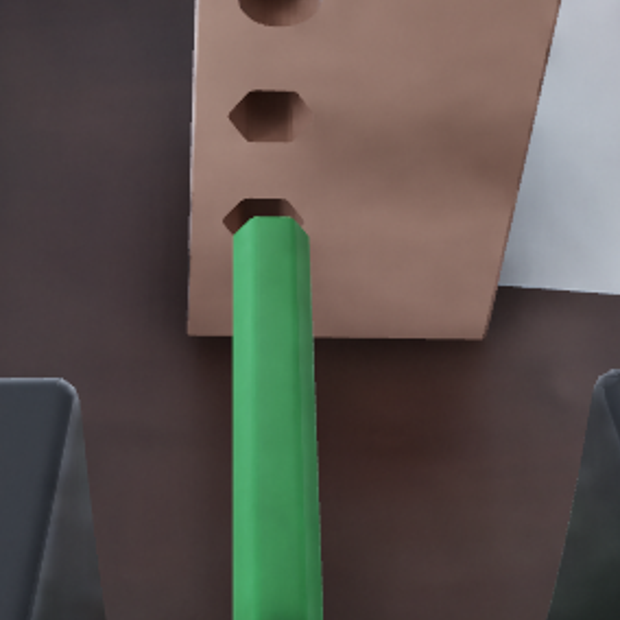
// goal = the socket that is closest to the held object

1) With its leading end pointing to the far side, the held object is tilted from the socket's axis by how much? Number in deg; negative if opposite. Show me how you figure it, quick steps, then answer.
Leading end at [271, 234]
30 mm back along its center line: [276, 511]
If it were straight, that would be at [275, 507]
The difference has a component of 4.3 px to the far side
At about 5.66 px/mm, that's 4.3 / 5.66 = 0.8 mm
Its back end leans asin(0.8 / 30) = 2° that way, so its leading end points to the near side
Answer: -2
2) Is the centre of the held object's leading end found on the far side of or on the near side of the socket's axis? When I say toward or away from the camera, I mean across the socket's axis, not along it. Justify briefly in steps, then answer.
Leading end at [271, 234], socket at [271, 116]
Gap along the axis ≈ 18.5 mm
Pushed straight in, it lands at [268, 96]
Its miss has a component of 20.8 px to the near side
Scale that way ≈ 5.97 px/mm
Offset = 20.8 / 5.97 = 3.5 mm
Answer: near side
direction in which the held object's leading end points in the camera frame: [-0.02, -0.69, 0.72]
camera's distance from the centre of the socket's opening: 20.6 cm
